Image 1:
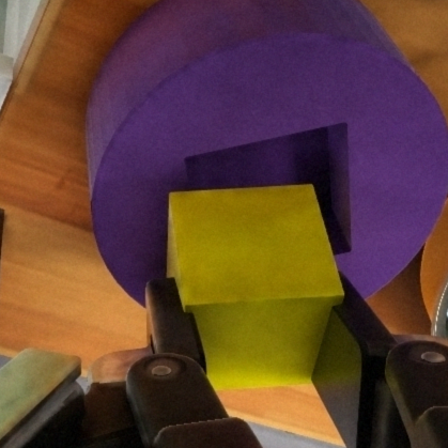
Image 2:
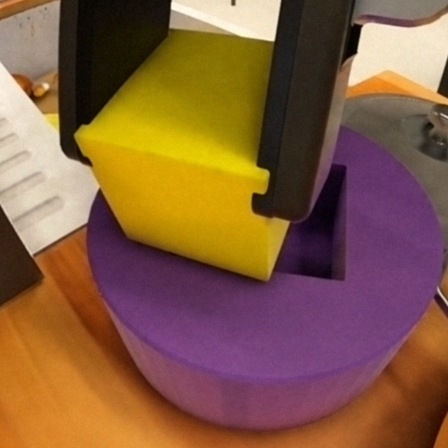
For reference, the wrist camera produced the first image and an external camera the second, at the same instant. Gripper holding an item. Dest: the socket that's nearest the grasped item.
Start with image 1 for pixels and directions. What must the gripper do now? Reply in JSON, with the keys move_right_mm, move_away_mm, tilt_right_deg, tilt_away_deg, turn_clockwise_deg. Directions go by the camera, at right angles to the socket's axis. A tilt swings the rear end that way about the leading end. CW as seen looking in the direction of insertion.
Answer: {"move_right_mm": 9.4, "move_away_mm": -2.0, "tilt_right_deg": 4, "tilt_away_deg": -10, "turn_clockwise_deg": -10}
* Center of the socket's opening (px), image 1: (272, 207)
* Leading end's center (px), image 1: (235, 237)
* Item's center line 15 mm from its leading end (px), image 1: (245, 292)
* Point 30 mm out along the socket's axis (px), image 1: (305, 300)
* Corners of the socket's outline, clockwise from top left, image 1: (183, 157), (347, 121), (351, 251), (206, 281)
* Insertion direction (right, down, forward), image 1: [-0.08, -0.65, 0.75]
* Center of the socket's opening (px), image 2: (268, 204)
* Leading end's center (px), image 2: (222, 197)
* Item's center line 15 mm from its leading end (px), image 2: (214, 145)
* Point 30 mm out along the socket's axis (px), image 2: (280, 74)
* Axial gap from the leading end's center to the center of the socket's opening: 3 mm
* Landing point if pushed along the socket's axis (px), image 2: (222, 209)
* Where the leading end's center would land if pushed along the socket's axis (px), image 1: (232, 228)

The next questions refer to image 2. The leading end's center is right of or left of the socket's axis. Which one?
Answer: Left

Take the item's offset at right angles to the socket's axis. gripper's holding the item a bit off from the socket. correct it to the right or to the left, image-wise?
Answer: to the right

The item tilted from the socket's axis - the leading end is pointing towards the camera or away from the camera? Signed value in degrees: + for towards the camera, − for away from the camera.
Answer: -10.0

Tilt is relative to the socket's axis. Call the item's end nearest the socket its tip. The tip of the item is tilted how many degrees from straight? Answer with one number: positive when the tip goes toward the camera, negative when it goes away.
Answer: -10.0°
